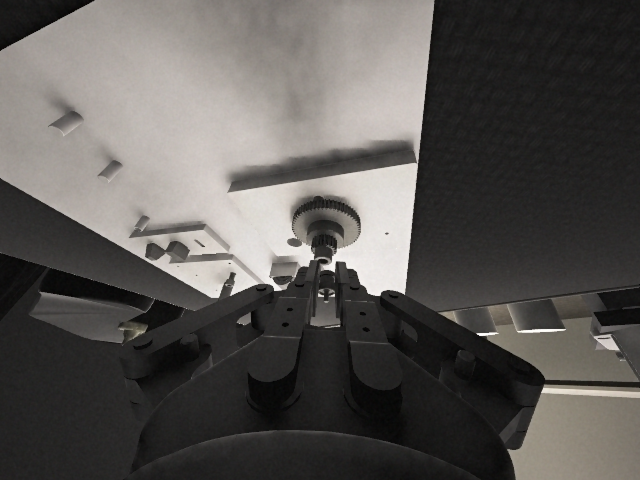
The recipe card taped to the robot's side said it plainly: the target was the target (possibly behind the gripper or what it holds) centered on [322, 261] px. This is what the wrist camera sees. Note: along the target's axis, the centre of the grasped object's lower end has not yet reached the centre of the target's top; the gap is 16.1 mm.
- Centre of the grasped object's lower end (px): [327, 274]
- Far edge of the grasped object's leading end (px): [326, 279]
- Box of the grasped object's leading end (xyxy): [318, 269, 336, 279]
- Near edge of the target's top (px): [323, 256]
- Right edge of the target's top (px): [332, 262]
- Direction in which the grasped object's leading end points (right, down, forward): [0.07, -0.77, 0.63]
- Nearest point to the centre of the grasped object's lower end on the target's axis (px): [321, 279]
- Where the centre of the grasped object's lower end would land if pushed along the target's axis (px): [328, 256]
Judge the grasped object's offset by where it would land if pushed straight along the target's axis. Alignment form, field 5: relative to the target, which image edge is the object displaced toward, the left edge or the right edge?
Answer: Right edge
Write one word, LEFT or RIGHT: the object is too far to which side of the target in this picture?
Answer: RIGHT
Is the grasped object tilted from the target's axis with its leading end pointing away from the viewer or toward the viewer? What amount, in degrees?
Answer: 5° away
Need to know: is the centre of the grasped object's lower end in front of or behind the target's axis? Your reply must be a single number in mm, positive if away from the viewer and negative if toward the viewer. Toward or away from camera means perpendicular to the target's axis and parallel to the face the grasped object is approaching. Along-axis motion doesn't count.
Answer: -9.5
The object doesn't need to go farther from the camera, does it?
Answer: Yes, it does.
